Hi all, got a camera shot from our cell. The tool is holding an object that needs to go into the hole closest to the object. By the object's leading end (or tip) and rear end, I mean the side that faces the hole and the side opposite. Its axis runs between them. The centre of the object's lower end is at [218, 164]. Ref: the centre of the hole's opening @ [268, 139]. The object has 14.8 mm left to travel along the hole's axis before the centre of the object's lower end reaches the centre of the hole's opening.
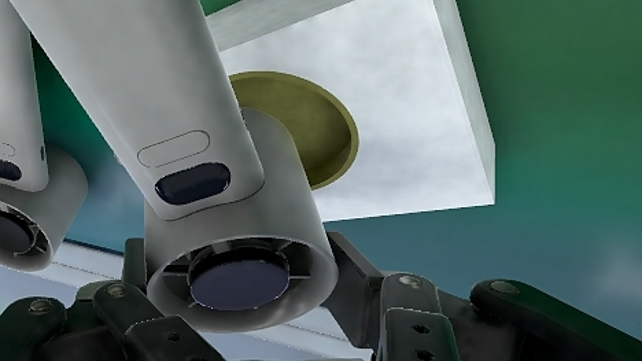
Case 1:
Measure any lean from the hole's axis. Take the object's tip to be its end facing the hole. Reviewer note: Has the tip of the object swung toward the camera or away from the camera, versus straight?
The tip has swung 7° away from the camera.

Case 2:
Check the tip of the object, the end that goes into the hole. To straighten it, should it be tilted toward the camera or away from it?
Toward the camera

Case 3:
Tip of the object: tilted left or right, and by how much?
Left by 21°

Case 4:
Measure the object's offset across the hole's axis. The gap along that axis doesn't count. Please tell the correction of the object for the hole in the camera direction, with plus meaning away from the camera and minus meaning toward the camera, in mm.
-4.1 mm
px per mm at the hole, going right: 2.7
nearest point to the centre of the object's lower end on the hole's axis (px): [259, 169]
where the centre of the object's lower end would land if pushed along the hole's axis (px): [228, 136]
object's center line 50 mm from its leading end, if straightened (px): [176, 280]
